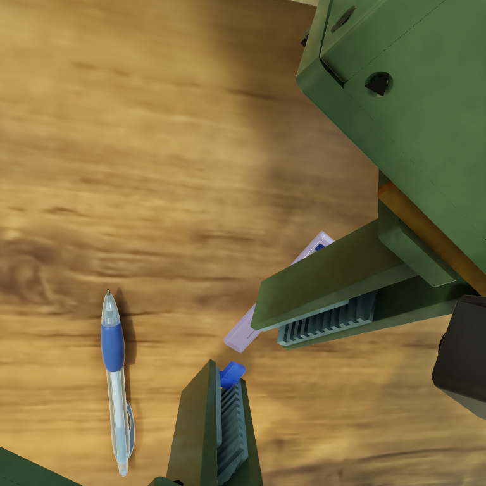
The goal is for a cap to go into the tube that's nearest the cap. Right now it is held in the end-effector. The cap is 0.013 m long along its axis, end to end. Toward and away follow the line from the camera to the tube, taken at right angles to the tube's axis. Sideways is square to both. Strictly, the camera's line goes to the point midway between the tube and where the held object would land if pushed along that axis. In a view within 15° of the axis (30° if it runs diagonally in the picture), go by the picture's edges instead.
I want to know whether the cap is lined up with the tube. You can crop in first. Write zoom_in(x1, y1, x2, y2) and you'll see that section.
zoom_in(200, 300, 300, 400)
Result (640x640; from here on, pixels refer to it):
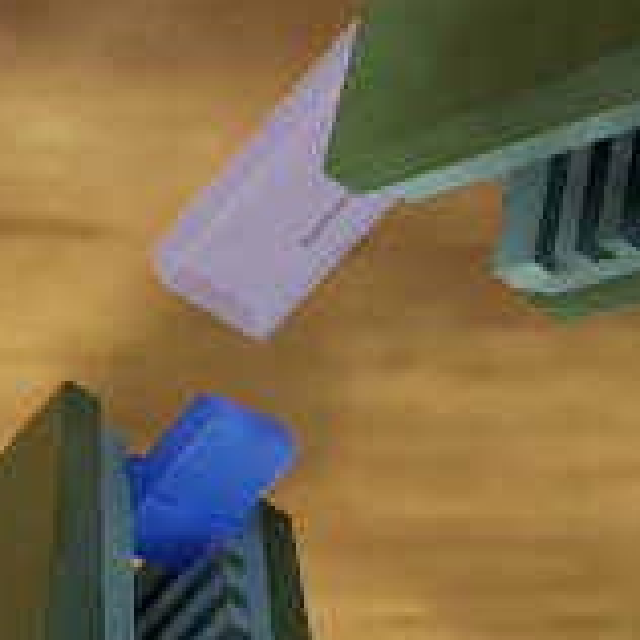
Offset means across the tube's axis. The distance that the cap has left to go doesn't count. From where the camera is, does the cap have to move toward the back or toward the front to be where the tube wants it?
back
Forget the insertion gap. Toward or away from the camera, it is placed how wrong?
Too much toward the camera
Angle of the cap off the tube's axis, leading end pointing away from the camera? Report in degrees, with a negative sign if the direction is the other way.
5
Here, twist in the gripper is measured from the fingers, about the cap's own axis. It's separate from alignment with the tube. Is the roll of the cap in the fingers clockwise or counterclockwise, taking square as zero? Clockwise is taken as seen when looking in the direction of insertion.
clockwise
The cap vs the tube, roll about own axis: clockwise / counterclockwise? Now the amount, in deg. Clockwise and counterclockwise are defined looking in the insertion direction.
clockwise, 13 degrees
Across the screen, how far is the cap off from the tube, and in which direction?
9 mm to the right
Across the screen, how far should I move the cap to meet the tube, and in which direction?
9 mm to the left
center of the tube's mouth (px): (206, 293)
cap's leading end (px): (250, 419)
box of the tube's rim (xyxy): [155, 250, 257, 336]
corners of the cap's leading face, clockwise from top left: (198, 385), (282, 420), (301, 452), (216, 418)
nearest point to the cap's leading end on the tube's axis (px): (179, 322)
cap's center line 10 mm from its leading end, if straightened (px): (166, 508)
